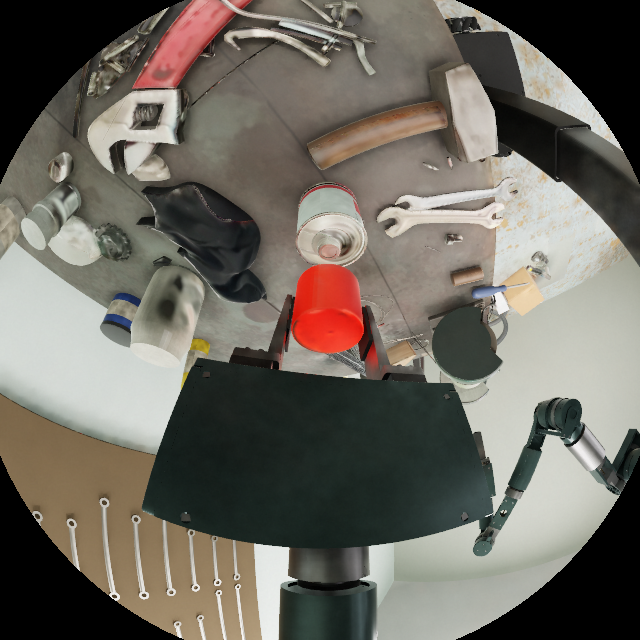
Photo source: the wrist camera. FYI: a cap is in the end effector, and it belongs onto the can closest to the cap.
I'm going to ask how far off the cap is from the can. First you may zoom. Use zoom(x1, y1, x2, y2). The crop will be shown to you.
zoom(240, 230, 410, 400)
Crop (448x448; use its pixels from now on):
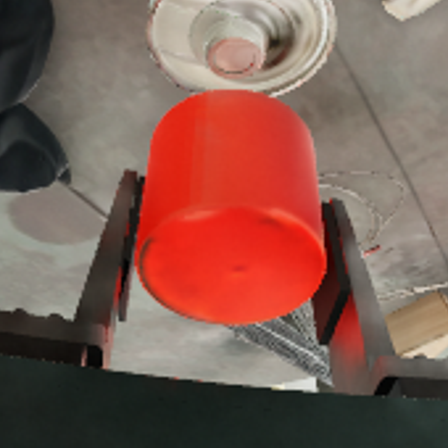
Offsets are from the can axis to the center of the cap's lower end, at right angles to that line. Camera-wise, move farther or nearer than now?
Nearer
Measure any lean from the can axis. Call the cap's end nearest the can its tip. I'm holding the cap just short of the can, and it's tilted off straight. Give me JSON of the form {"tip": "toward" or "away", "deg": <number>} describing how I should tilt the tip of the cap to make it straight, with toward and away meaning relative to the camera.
{"tip": "toward", "deg": 9}
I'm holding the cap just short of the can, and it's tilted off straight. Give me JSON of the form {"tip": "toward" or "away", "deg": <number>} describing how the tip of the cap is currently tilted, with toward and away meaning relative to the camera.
{"tip": "away", "deg": 9}
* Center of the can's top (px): (234, 59)
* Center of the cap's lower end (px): (232, 156)
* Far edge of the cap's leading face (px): (235, 214)
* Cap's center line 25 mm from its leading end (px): (231, 208)
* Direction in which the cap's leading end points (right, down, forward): [0.03, -0.74, 0.67]
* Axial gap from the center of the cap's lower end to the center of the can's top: 34.2 mm
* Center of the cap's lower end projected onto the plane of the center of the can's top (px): (228, 88)
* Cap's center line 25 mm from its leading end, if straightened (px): (235, 216)
